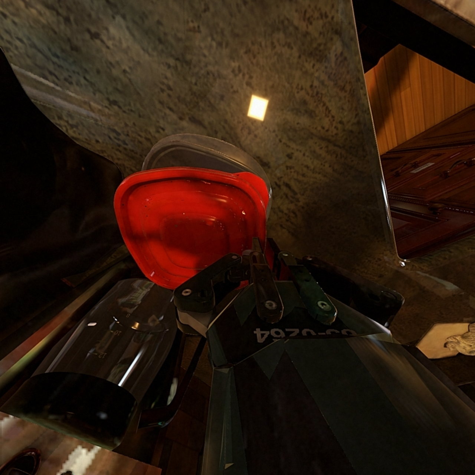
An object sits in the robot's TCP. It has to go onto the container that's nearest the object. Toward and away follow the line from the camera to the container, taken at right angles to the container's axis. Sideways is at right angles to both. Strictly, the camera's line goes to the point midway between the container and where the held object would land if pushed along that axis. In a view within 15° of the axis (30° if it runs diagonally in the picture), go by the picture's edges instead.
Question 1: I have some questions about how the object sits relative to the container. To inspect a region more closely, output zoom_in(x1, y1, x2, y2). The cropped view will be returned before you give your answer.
zoom_in(50, 60, 330, 340)
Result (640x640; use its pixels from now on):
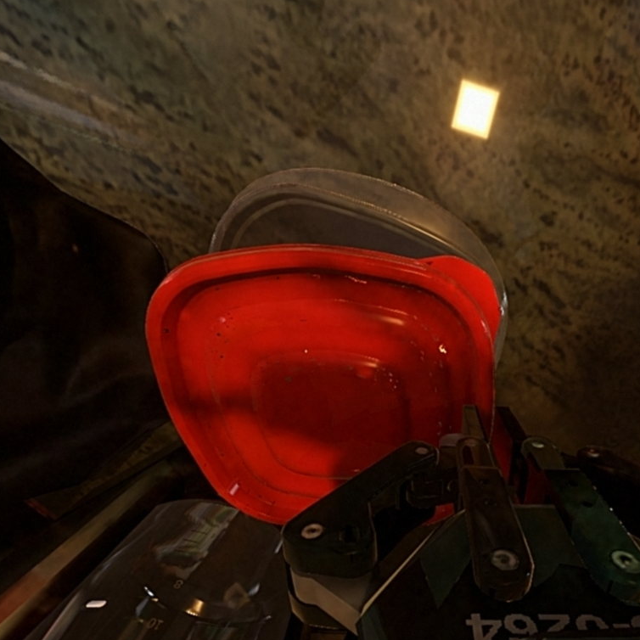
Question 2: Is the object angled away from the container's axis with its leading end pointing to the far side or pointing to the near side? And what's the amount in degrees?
Near side, 7°
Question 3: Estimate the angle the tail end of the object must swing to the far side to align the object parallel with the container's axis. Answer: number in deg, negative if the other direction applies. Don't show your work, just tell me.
-7
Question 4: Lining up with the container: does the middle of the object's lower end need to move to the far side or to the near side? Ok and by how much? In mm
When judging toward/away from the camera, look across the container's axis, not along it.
Near side, 16.2 mm
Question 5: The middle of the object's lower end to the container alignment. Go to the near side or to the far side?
Near side
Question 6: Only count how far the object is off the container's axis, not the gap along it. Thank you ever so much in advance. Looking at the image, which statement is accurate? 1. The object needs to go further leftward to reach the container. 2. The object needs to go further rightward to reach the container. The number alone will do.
1
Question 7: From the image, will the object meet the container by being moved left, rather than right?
Yes
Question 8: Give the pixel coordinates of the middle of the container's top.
(346, 364)
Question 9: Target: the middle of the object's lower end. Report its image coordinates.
(342, 412)
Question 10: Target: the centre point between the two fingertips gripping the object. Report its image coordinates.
(483, 424)
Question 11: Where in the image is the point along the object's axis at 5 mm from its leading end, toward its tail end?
(340, 417)
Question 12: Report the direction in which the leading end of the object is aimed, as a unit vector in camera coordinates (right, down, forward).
[0.01, -0.53, 0.85]
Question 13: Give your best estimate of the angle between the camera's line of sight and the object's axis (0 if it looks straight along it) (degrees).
36°
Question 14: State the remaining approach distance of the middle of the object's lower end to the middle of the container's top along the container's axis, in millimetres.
18.4 mm
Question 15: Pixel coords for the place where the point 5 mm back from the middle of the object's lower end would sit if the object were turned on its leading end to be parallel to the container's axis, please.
(340, 416)
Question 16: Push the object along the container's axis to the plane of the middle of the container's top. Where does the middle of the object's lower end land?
(349, 398)
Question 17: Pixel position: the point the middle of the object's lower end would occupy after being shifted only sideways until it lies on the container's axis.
(338, 376)
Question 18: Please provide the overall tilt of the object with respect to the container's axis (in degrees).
8°
